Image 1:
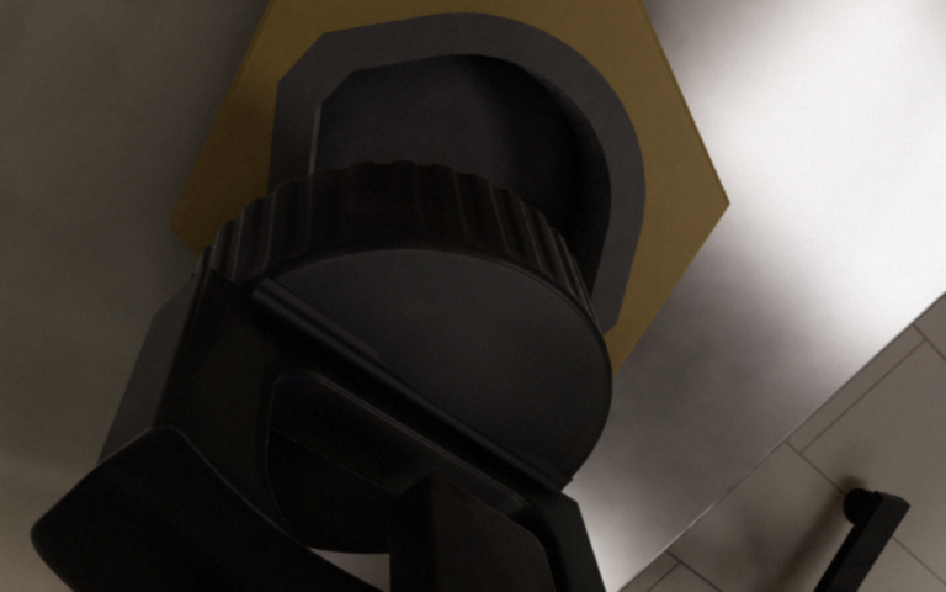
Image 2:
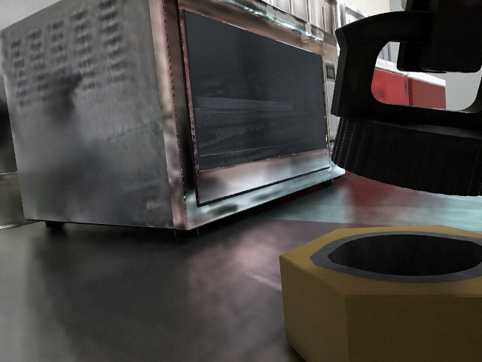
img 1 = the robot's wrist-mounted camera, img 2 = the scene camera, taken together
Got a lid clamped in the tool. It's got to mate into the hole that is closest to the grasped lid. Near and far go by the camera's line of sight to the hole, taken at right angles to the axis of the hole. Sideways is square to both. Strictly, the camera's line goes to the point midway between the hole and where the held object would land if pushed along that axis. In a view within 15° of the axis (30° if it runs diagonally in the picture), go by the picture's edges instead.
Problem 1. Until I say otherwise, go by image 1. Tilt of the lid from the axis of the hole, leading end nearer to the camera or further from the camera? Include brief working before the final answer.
Leading end at (391, 333)
30 mm back along its center line: (399, 466)
If it were straight, that would be at (397, 422)
The difference has a component of 48.2 px further from the camera
At about 6.07 px/mm, that's 48.2 / 6.07 = 7.9 mm
Its rear end leans asin(7.9 / 30) = 15° that way, so its leading end points nearer to the camera
Final answer: Nearer
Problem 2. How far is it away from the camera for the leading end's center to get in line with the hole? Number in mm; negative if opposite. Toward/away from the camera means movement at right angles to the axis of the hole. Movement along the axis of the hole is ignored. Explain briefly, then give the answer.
Image 1: leading end at (391, 333), hole at (463, 214)
Image 2: leading end at (406, 171), hole at (404, 251)
Let g be the gap along the axis, d the offset away from image 1's camera, and s the offset to the right in image 1
s ≈ -19.7 mm
In image 1 it looks 13.7 mm out along the axis: 0.28 g + 0.94 d + 0.2 s = 13.7
In image 2 it looks 35.9 mm out along the axis: 0.96 g - 0.04 d + 0.29 s = 35.9
Solving: g = 43.6 mm, d = 5.8 mm
Final answer: -5.8
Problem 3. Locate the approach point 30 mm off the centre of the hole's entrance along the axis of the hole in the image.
(481, 254)
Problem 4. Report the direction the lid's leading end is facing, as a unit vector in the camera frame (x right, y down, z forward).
[-0.13, -0.60, 0.79]
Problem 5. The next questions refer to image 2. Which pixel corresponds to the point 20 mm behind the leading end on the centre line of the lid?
(416, 128)
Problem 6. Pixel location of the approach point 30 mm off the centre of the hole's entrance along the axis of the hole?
(401, 194)
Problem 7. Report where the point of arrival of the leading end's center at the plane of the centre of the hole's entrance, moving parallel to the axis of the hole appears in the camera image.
(410, 264)
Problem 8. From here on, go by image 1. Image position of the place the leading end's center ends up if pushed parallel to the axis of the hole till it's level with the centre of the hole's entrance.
(385, 256)
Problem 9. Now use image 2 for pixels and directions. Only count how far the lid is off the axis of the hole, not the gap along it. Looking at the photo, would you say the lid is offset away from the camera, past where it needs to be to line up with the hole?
No
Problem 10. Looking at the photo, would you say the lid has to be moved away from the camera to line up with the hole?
Yes
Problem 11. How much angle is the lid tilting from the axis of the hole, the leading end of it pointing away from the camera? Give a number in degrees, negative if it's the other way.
5
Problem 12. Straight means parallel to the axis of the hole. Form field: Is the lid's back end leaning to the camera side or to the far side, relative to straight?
The back end leans 5° to the camera side.
